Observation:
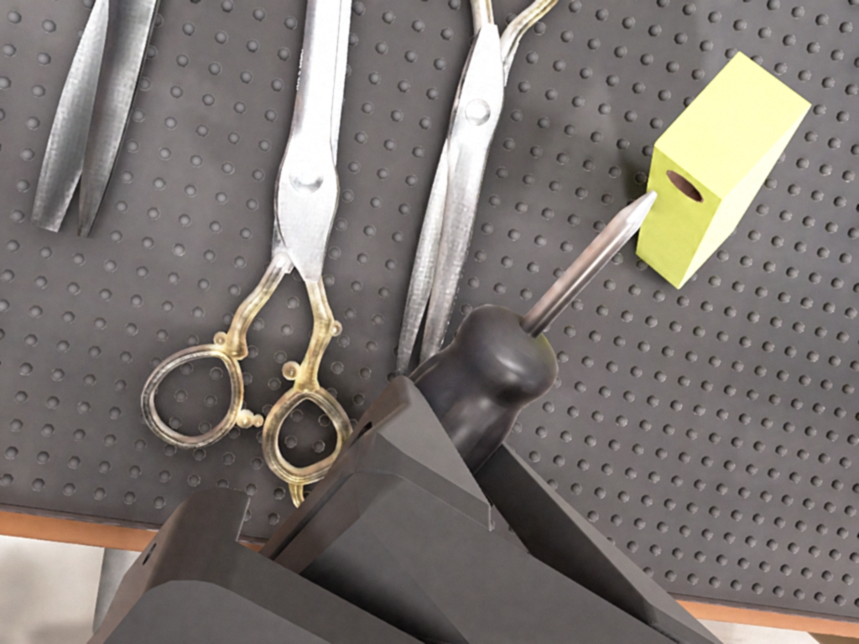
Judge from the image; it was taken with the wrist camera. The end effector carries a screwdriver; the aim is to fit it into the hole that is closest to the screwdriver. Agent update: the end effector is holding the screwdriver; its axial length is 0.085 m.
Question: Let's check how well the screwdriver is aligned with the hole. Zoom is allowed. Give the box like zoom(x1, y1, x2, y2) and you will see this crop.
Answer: zoom(510, 100, 750, 340)
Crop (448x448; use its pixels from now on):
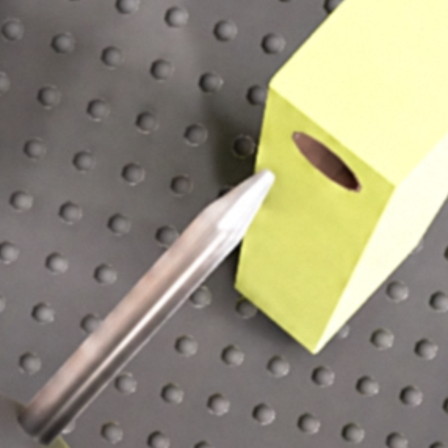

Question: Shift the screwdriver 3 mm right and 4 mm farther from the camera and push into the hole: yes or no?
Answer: No. Swing the screwdriver's tail end 20° closer to the camera, pivoting on its leading end. Then make that move, and push it straight in.

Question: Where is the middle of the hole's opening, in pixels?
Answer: (326, 162)

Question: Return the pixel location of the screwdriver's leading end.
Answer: (270, 171)

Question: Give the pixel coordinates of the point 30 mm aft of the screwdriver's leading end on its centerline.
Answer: (76, 383)

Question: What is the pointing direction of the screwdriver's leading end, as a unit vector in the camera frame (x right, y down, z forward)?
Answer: [0.60, -0.70, -0.38]

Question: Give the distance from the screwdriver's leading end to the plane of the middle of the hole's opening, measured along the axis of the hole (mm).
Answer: 5 mm

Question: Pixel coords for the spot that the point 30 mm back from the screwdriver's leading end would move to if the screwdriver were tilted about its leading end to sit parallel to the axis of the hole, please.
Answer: (68, 390)

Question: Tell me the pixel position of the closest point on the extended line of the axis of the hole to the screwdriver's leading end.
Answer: (290, 201)

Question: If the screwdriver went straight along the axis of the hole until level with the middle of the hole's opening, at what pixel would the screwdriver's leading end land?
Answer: (307, 131)
